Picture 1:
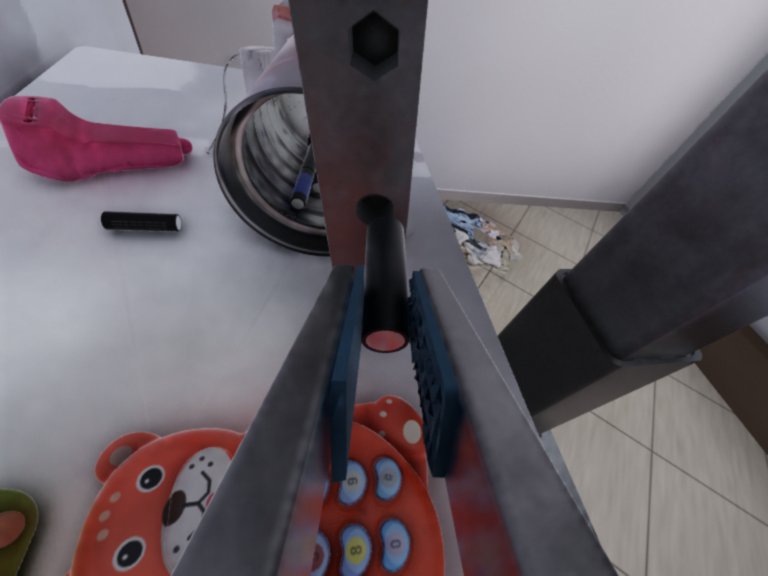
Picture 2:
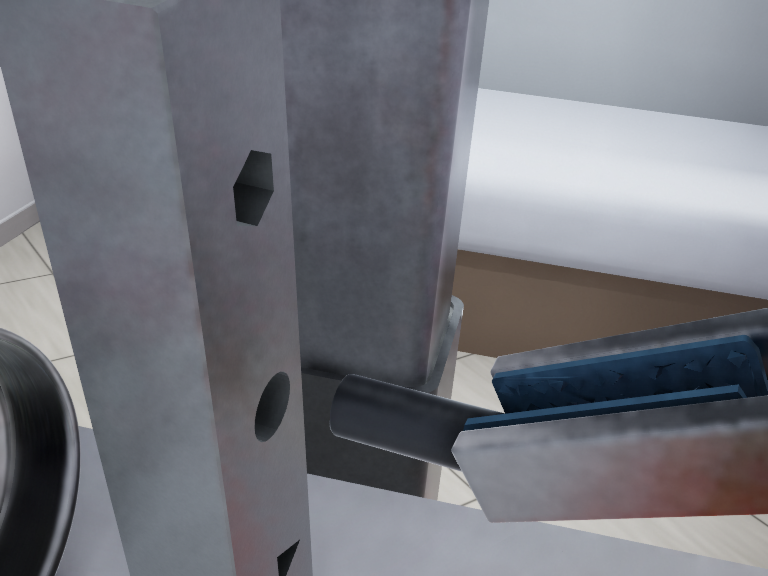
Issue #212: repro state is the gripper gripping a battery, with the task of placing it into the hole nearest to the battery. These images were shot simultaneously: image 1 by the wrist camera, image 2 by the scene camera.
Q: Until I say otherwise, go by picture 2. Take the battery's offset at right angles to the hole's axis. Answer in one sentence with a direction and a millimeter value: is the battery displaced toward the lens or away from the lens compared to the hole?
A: It is displaced 1 mm away from the lens.
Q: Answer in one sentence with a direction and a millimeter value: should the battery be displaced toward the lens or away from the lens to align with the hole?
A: It should be displaced 1 mm toward the lens.
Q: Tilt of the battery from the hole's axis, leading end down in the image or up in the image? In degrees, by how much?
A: 2° down
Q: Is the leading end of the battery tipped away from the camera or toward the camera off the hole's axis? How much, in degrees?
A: 1° away
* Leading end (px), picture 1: (385, 228)
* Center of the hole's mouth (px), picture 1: (375, 210)
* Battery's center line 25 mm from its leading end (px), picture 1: (385, 275)
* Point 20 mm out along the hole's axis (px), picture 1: (373, 243)
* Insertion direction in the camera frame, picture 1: [0.02, -0.78, 0.63]
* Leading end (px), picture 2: (336, 402)
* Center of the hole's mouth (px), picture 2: (272, 406)
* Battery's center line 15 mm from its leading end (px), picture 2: (399, 419)
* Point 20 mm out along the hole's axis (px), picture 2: (353, 432)
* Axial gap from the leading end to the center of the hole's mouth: 14 mm
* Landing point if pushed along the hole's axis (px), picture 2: (281, 385)
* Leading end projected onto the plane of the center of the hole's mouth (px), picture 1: (385, 206)
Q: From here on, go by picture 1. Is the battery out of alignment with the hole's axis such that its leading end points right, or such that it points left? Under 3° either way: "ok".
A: ok
